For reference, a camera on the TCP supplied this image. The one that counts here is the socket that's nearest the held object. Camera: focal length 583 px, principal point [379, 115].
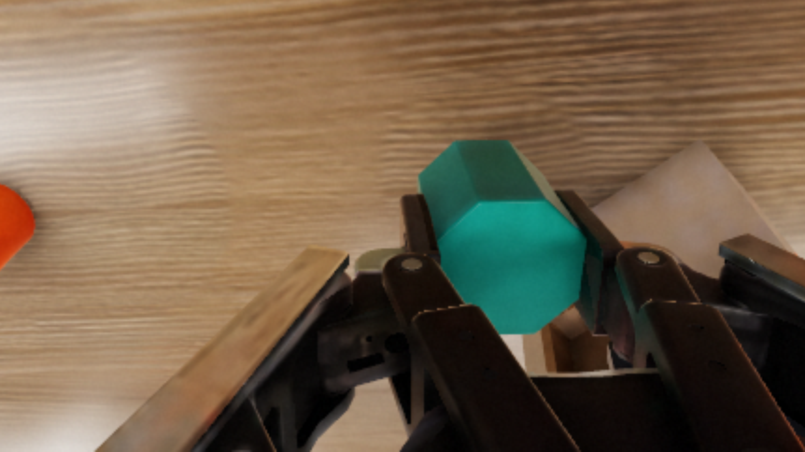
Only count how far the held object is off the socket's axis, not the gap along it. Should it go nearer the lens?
Yes
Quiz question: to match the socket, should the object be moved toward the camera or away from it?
Toward it
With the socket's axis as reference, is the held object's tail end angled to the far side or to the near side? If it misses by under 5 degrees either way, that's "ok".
ok
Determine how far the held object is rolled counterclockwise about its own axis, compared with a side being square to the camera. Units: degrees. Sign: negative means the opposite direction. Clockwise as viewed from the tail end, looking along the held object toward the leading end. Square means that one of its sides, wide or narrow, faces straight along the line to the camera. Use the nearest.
-13
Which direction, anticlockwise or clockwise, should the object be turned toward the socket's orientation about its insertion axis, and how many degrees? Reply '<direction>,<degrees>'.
clockwise,11
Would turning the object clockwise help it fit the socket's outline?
Yes.
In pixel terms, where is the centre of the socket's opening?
[613, 345]
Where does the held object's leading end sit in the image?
[536, 270]
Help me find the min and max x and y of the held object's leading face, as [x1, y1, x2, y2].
[496, 214, 587, 339]
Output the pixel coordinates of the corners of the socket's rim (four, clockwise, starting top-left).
[548, 321], [653, 261], [704, 378], [568, 442]
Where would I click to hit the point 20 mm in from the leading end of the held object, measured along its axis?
[488, 226]
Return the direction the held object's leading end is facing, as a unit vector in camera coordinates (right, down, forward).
[0.71, 0.66, 0.23]
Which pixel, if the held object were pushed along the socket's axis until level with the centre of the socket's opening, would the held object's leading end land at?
[609, 340]
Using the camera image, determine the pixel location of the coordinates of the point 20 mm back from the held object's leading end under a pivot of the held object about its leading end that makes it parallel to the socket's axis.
[488, 224]
